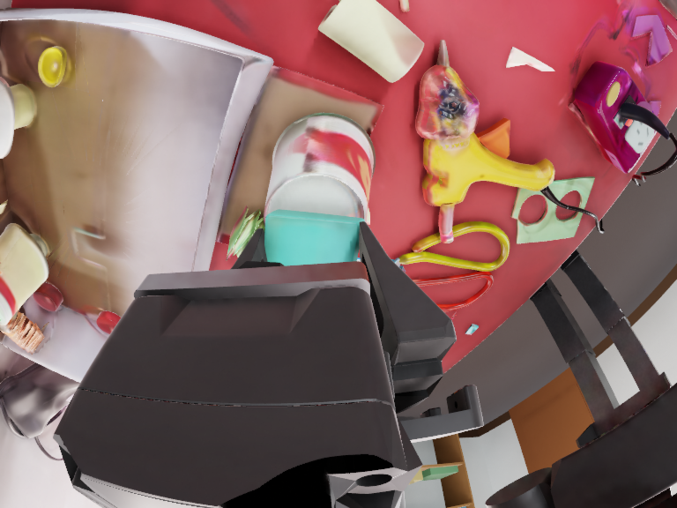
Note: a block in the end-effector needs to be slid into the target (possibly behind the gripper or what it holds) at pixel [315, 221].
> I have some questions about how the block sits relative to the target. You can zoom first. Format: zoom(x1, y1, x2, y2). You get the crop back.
zoom(260, 130, 440, 310)
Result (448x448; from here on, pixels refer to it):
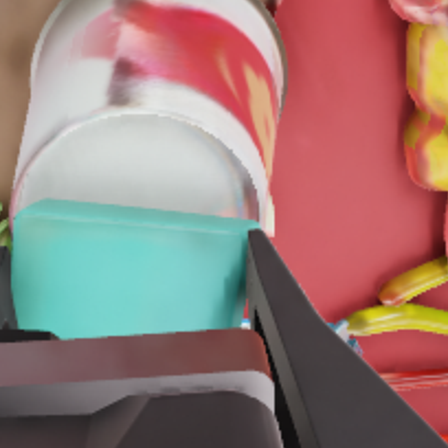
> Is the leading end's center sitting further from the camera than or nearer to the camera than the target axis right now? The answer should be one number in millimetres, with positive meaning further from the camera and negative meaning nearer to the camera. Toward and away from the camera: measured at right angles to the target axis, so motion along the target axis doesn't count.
14.4
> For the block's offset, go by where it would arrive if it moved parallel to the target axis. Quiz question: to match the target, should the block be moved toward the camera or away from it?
Toward it
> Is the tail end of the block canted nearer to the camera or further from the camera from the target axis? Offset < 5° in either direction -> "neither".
nearer
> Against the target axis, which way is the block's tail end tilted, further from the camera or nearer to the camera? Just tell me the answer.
nearer
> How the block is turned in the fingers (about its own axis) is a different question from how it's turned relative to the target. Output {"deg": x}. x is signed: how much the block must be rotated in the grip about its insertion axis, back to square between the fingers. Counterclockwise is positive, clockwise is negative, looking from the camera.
{"deg": 11}
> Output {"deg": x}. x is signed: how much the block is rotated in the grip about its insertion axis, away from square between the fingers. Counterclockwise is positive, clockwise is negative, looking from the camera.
{"deg": -11}
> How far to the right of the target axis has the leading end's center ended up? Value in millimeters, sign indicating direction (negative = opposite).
-0.2
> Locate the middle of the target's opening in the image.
(138, 228)
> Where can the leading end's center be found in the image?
(137, 293)
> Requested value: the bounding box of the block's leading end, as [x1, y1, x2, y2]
[25, 194, 262, 378]
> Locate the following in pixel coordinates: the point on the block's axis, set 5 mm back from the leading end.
(137, 305)
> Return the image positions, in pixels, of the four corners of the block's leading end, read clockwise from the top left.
(32, 194), (262, 219), (229, 378), (25, 359)
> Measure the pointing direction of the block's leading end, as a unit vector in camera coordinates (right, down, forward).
[-0.05, -0.53, 0.85]
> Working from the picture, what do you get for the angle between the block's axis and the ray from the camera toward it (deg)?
31
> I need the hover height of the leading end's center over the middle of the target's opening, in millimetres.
2.8
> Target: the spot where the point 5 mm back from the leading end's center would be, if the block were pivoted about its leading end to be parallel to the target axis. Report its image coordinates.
(137, 308)
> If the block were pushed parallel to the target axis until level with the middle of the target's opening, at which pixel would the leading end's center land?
(137, 285)
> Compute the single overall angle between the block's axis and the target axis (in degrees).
7
